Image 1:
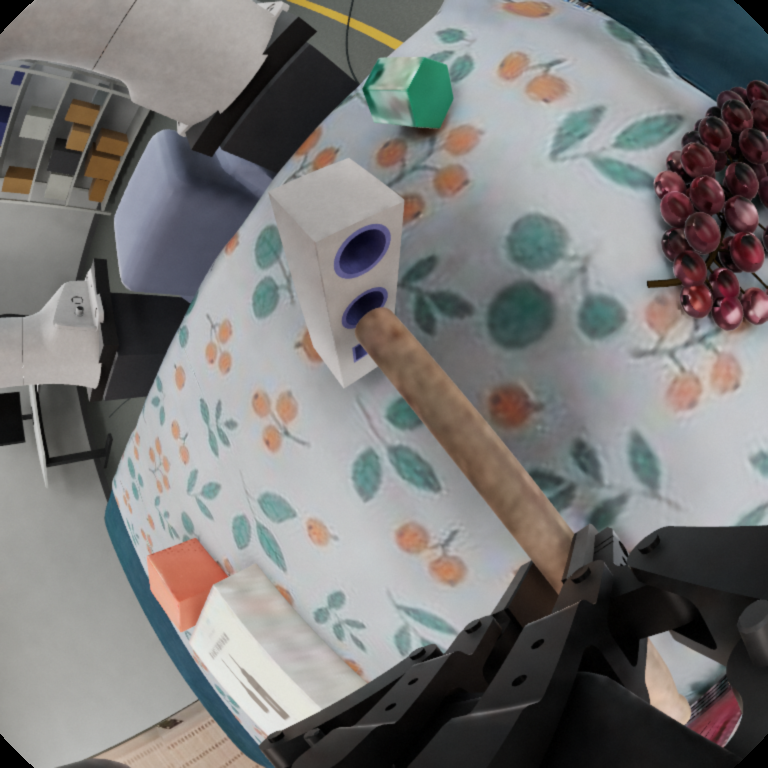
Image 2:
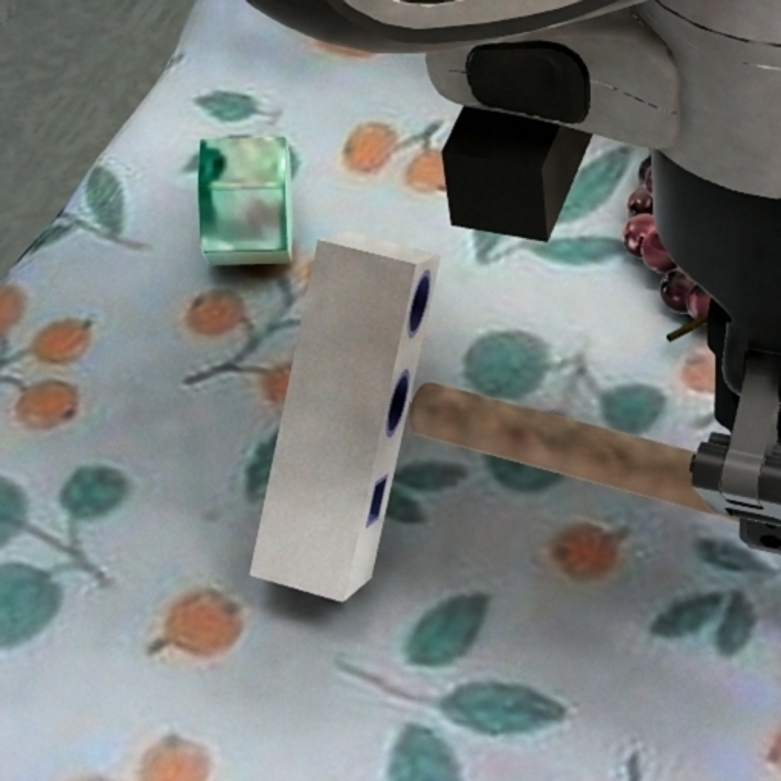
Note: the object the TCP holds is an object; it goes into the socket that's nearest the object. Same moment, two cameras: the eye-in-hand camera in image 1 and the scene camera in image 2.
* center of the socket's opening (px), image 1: (365, 308)
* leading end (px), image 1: (367, 318)
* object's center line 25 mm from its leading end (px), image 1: (408, 365)
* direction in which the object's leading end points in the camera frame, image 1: [-0.59, -0.75, 0.29]
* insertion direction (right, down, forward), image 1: [-0.59, -0.75, 0.29]
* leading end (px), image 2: (411, 405)
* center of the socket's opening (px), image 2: (397, 403)
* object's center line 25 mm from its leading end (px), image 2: (487, 425)
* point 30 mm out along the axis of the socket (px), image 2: (488, 427)
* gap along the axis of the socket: 4.9 mm
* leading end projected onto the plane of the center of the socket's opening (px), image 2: (396, 401)
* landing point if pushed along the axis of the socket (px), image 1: (360, 309)
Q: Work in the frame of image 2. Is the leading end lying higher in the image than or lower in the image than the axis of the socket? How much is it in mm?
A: 0.6 mm higher
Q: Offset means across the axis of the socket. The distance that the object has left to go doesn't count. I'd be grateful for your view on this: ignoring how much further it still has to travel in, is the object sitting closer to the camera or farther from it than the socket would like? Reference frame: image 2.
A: closer
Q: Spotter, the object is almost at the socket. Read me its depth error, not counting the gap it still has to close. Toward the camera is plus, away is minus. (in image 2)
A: +2.3 mm
